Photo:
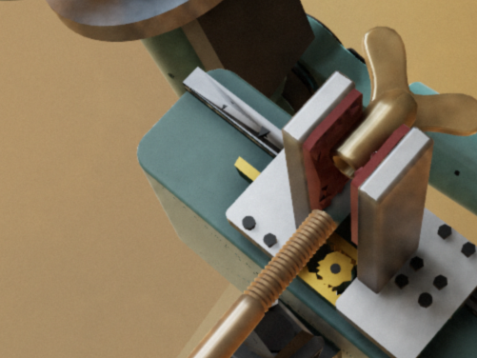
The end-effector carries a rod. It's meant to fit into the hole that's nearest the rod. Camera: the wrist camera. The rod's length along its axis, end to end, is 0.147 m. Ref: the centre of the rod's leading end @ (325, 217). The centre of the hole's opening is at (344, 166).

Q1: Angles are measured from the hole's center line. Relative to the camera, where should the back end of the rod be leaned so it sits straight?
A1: Away from the camera
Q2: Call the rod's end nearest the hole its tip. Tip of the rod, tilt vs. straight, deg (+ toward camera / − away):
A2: -12°
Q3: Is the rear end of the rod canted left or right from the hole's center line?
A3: right
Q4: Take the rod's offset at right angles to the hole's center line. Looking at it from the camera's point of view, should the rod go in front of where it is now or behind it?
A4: front
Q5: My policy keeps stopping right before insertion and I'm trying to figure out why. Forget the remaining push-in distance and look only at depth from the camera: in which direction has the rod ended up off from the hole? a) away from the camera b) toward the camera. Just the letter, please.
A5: a
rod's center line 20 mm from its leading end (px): (269, 284)
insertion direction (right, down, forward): [0.66, -0.73, 0.15]
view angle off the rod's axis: 64°
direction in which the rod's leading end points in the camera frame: [0.61, -0.70, 0.36]
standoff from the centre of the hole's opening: 10.4 mm
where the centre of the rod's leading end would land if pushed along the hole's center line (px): (357, 182)
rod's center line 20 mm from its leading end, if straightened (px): (264, 286)
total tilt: 12°
